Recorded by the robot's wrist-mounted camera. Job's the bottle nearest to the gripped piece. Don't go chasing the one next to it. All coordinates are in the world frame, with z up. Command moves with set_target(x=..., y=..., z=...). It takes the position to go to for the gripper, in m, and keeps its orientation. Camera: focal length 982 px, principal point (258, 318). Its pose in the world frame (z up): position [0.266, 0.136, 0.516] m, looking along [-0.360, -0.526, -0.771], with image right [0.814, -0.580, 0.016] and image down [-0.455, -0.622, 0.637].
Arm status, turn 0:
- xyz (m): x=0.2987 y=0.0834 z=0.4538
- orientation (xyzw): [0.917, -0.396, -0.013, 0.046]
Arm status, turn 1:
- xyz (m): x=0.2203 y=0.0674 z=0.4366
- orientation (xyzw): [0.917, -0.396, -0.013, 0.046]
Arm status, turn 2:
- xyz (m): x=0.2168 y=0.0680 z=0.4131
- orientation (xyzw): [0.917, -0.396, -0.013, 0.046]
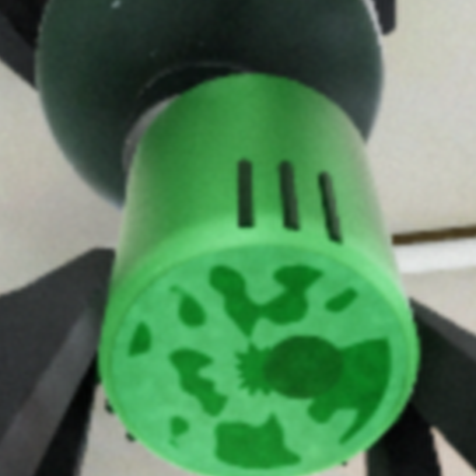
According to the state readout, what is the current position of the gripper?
x=0.2168 y=0.0680 z=0.4131
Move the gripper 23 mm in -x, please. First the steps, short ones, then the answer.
Now at x=0.2168 y=0.0680 z=0.4131
Move by x=-0.0230 y=0.0000 z=0.0000
x: 0.2168 - 0.0230 = 0.1938
y: 0.0680 + 0.0000 = 0.0680
z: 0.4131 + 0.0000 = 0.4131
Answer: set_target(x=0.1938, y=0.0680, z=0.4131)
